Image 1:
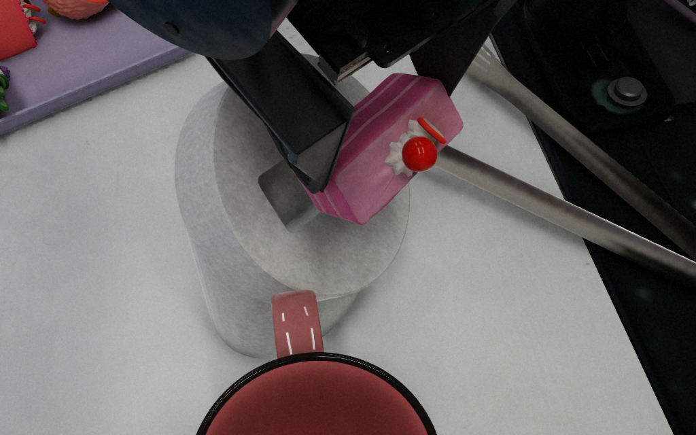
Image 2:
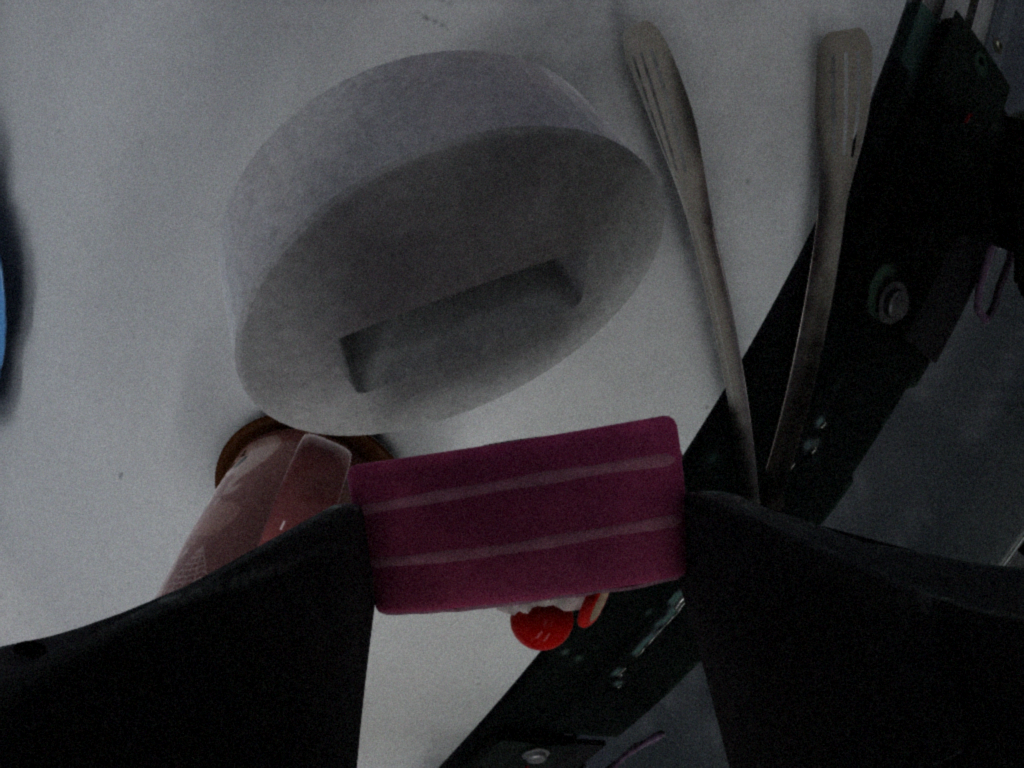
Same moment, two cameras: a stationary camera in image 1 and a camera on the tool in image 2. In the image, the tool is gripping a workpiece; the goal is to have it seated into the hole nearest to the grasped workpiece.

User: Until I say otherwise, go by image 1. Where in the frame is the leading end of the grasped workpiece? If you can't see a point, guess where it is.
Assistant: (357, 139)
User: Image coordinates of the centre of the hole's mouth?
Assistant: (320, 172)
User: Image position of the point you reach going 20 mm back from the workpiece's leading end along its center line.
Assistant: (384, 144)
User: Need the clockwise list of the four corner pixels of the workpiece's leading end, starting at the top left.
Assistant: (285, 163), (393, 66), (419, 116), (318, 212)
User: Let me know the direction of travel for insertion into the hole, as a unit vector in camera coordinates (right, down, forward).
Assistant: [-0.64, 0.20, 0.74]
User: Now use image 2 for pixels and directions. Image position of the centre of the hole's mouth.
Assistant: (469, 322)
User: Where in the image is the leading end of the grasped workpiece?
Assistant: (516, 440)
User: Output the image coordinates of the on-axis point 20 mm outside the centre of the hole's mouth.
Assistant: (500, 386)
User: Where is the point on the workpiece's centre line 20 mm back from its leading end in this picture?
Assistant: (529, 531)
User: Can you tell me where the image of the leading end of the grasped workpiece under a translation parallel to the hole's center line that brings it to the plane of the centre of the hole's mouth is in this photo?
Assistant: (452, 310)
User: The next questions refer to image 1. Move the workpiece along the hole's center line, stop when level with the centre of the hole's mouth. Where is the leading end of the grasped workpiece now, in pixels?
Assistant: (306, 160)
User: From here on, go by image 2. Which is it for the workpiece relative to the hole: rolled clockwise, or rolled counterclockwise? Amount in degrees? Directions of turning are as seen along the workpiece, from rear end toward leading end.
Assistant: 10° counterclockwise
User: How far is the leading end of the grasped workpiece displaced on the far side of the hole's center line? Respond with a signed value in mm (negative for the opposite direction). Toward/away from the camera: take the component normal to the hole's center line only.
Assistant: -9
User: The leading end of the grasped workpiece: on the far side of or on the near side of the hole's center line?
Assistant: near side
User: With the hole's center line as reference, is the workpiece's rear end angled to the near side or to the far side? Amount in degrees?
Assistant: 13° to the far side
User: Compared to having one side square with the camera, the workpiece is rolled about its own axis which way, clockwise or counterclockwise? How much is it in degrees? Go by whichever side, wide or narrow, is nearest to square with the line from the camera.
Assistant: 5° counterclockwise
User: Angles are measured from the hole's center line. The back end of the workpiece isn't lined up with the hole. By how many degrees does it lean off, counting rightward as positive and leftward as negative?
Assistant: -18°
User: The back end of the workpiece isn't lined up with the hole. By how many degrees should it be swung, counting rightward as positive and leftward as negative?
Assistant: +18°
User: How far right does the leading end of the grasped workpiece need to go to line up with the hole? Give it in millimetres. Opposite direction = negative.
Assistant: 2
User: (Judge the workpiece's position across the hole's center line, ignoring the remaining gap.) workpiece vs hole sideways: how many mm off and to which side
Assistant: 2 mm, left
